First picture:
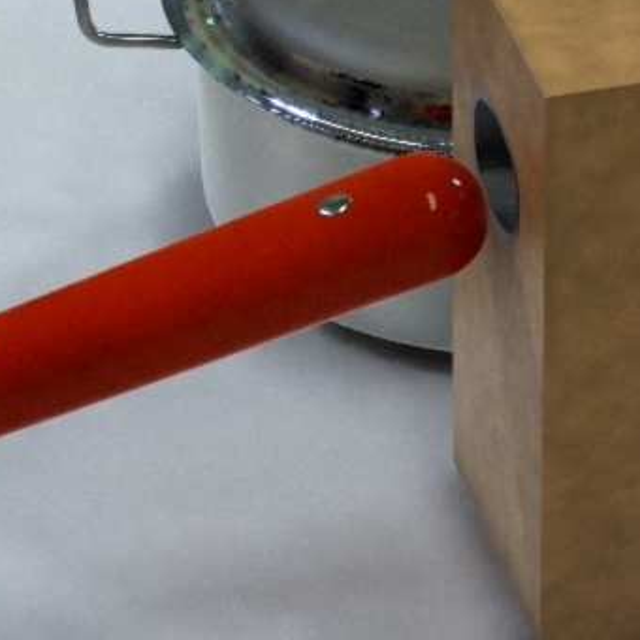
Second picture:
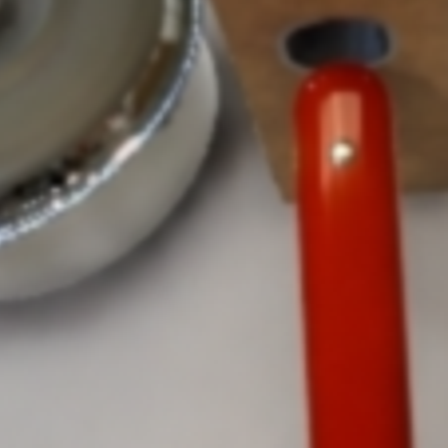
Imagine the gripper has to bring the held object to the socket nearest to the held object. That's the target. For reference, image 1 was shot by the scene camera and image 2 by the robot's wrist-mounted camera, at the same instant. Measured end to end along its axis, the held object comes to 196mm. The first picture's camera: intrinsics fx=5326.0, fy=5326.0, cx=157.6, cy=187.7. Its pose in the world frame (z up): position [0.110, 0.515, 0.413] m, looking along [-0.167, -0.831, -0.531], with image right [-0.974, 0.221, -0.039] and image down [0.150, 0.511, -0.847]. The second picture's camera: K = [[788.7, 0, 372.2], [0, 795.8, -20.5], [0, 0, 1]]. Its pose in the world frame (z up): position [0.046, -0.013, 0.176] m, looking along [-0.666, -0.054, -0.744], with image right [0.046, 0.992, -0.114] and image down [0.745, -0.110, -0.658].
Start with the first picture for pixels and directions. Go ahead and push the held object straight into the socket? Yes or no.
No. Swing the held object's tail end 12 deg toward the top of the picture and 8 deg nearer to the camera, pivoting on its leading end. Shift the held object 3 mm toward the top of the picture and 2 mm nearer to the camera. Then push it straight in.
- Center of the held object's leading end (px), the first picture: [484, 193]
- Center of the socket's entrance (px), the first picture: [495, 166]
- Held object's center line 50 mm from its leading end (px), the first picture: [110, 335]
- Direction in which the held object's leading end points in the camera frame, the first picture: [0.93, -0.35, 0.03]
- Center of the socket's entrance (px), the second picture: [337, 45]
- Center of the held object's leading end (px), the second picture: [340, 64]
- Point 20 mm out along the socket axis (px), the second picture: [339, 143]
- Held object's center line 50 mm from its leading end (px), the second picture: [358, 365]
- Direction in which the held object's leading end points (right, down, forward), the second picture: [-0.07, -0.88, 0.46]
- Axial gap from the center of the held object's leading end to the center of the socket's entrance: 1 mm
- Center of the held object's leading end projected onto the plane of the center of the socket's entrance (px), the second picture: [340, 58]
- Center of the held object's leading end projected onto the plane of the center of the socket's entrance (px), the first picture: [495, 191]
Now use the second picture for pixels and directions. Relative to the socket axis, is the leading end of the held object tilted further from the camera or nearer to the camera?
Nearer
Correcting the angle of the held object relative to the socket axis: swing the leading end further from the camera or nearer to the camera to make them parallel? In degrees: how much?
Further, 14 deg
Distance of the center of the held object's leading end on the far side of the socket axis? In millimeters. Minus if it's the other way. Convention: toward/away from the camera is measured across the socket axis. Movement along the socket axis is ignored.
4
